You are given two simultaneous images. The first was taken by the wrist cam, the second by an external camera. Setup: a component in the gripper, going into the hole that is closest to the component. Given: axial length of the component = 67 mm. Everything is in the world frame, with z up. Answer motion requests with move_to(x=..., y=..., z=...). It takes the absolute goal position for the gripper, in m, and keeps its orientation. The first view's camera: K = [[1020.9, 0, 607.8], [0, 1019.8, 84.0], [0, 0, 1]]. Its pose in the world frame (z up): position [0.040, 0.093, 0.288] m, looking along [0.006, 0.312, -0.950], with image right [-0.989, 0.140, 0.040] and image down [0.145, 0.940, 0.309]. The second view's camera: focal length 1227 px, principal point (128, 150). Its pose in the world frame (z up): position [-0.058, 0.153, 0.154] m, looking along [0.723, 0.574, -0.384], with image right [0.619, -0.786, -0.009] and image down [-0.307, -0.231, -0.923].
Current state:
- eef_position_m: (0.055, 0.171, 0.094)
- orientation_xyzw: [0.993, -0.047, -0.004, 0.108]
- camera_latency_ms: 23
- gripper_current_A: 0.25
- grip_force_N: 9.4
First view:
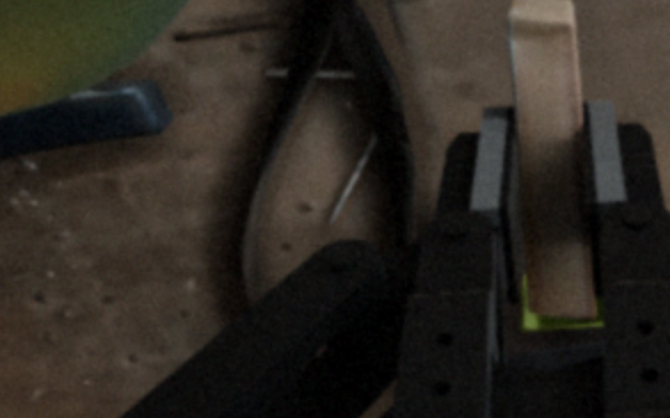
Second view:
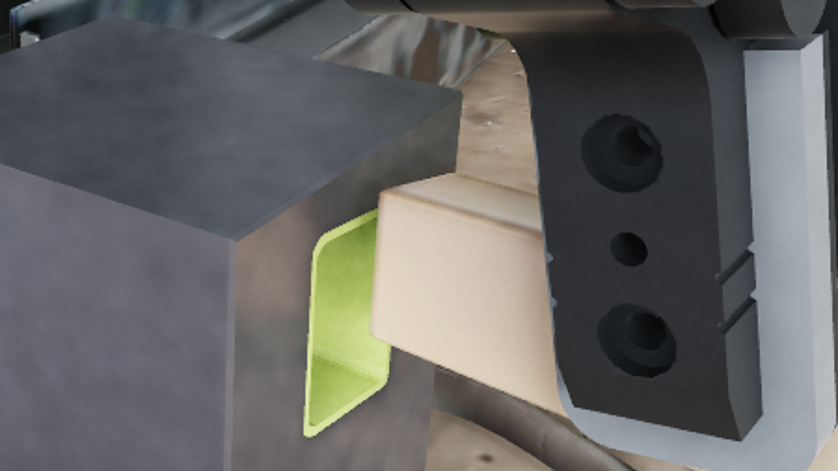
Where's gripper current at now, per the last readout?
0.25 A

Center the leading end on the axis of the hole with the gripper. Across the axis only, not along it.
move_to(x=0.055, y=0.171, z=0.083)
